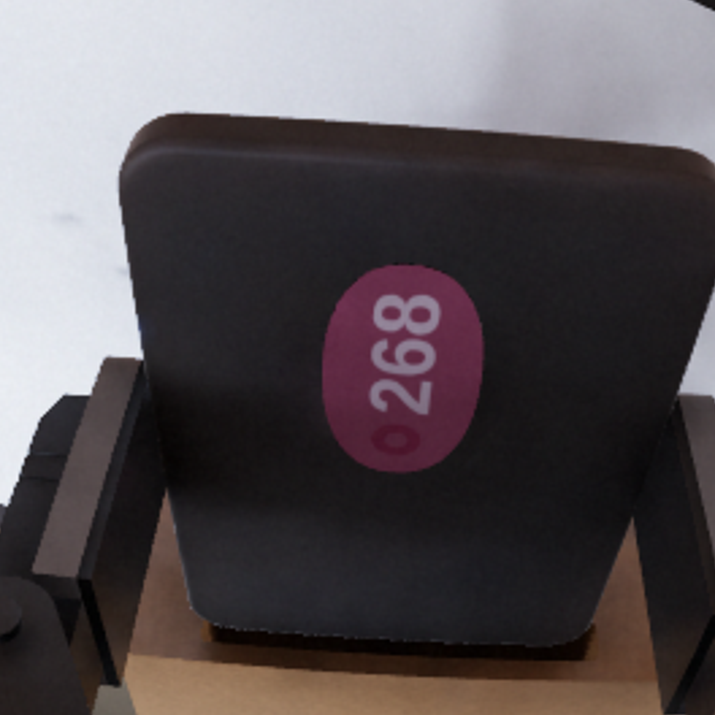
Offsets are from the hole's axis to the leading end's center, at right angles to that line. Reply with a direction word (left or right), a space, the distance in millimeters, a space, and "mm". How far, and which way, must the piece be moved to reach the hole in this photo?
right 2 mm

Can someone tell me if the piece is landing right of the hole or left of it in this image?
It's landing left of it.

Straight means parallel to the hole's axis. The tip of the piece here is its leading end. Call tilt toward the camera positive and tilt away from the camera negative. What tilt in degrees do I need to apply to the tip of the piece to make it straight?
+3°

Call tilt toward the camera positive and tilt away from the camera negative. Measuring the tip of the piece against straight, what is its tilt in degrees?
-3°
